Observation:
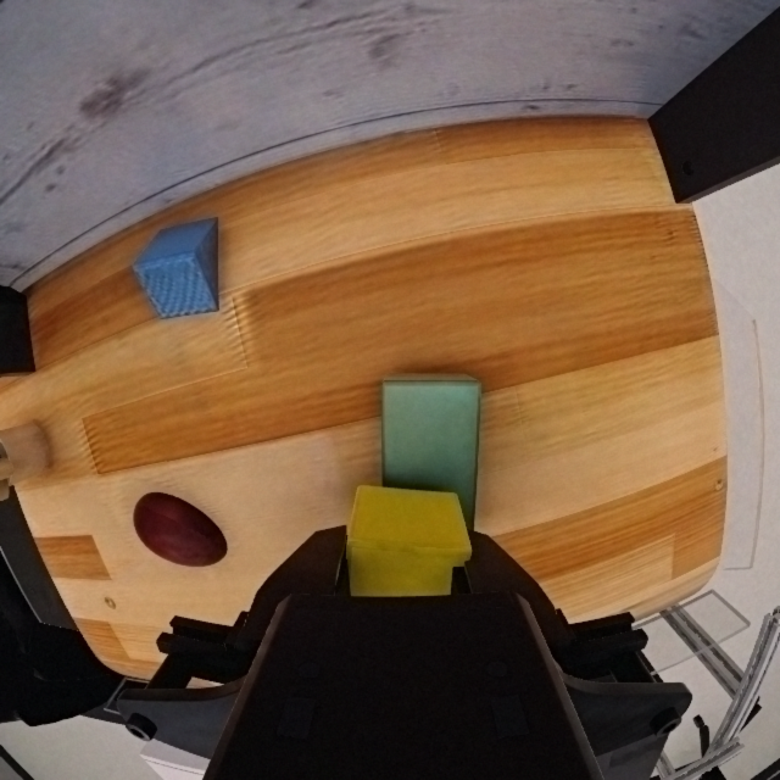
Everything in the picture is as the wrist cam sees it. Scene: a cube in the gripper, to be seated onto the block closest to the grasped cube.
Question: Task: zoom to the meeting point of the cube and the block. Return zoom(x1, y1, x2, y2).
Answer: zoom(240, 230, 700, 690)
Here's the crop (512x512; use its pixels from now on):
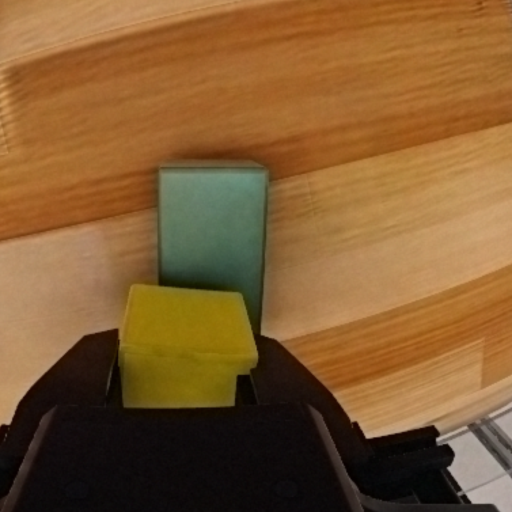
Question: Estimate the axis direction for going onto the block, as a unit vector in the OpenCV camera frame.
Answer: [0.03, -0.12, 0.99]
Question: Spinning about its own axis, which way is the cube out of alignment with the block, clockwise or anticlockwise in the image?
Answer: It's out clockwise.
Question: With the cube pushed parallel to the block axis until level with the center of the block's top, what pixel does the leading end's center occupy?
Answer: x=181, y=326
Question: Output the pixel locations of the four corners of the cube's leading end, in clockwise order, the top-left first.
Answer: x=131, y=280, x=242, y=290, x=224, y=376, x=125, y=369
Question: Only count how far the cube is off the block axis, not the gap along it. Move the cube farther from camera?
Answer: No
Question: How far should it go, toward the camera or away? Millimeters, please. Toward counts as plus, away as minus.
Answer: +13.7 mm
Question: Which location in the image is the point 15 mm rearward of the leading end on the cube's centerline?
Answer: x=181, y=366
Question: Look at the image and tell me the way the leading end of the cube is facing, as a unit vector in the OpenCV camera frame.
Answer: [0.02, -0.25, 0.97]
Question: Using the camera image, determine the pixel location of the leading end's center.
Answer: x=181, y=332
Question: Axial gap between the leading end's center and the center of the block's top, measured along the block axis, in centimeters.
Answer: 0.43 cm
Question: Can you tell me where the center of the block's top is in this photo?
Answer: x=212, y=278
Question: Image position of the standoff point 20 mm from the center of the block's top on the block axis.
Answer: x=217, y=307
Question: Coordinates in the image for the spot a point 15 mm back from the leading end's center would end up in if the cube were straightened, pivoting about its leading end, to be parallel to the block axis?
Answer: x=180, y=360
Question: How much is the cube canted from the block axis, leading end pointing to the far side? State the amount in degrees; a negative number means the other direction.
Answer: -8
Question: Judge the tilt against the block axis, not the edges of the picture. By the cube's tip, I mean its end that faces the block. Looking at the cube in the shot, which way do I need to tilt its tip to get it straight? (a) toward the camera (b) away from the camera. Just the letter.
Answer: b
